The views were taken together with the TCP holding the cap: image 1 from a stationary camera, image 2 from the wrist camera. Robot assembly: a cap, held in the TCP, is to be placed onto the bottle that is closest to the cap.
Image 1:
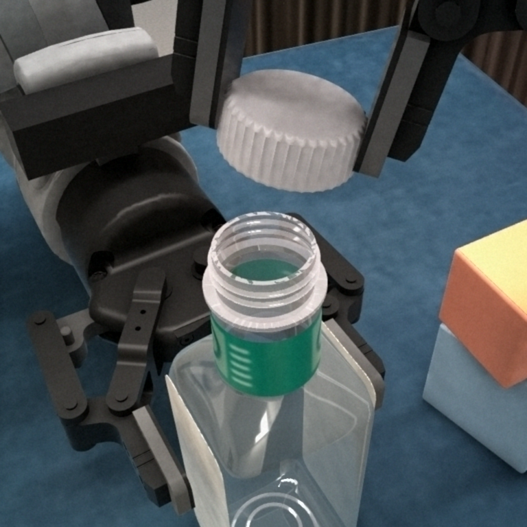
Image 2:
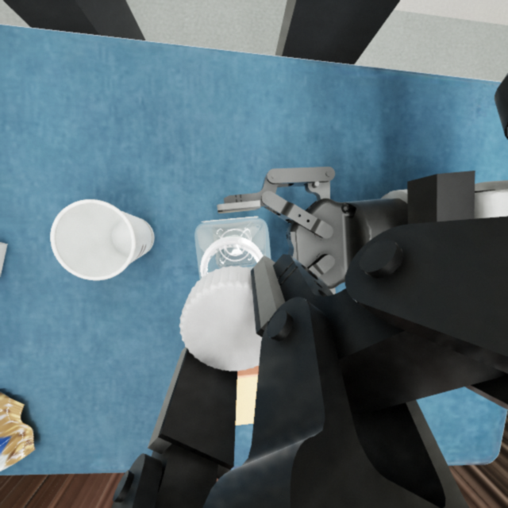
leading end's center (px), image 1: (286, 150)
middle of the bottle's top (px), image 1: (263, 246)
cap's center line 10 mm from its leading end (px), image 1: (294, 116)
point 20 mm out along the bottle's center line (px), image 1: (261, 191)
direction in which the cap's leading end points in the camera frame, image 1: [-0.18, 0.73, 0.65]
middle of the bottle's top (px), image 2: (232, 273)
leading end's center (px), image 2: (235, 308)
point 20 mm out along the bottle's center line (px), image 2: (232, 282)
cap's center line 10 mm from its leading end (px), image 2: (234, 324)
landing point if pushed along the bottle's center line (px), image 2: (235, 288)
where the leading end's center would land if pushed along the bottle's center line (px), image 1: (286, 235)
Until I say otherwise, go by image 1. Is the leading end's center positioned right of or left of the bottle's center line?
right
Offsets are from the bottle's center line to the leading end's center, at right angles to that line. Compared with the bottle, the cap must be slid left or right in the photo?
Left
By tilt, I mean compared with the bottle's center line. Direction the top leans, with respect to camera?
Away from the camera.
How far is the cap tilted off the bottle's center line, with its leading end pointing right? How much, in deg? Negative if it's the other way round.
-12
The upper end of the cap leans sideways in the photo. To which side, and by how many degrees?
Right, 12°
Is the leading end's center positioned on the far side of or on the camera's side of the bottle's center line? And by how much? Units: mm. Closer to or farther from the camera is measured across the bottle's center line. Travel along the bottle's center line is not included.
4.5 mm to the far side
